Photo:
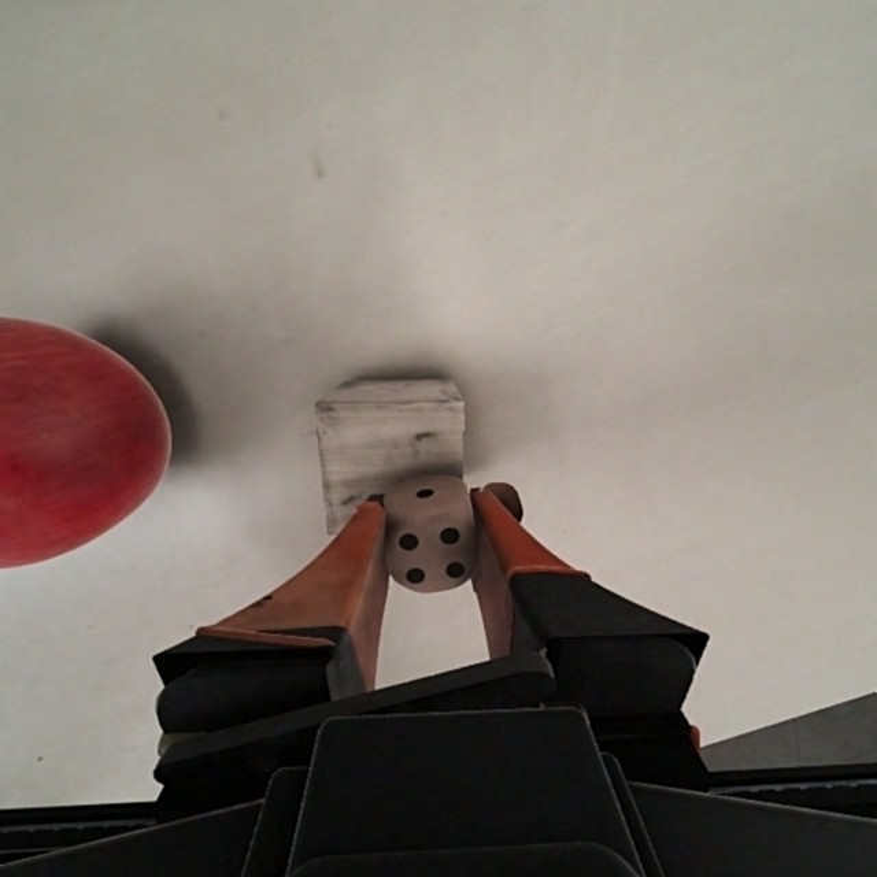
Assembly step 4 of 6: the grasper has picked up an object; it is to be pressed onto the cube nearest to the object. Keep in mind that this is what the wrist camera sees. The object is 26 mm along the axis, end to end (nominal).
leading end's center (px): [430, 509]
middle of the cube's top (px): [392, 471]
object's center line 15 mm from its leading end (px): [431, 533]
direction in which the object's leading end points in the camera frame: [-0.04, -0.33, 0.94]
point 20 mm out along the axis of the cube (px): [387, 497]
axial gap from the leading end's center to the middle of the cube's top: 0.8 mm
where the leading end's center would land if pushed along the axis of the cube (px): [430, 508]
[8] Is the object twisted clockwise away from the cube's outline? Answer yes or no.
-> No
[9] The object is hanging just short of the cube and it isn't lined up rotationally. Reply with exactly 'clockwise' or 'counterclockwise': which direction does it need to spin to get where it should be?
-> clockwise
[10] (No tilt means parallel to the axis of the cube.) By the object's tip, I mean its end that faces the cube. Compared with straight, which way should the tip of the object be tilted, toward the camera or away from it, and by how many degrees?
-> Away from the camera, 2.3°
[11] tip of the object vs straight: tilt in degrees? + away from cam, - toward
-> -2.3°
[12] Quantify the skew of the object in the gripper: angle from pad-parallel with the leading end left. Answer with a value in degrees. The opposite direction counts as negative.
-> 0.0
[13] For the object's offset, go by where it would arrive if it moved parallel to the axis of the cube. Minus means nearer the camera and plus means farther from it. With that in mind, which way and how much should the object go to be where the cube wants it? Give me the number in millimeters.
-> -13.1 mm
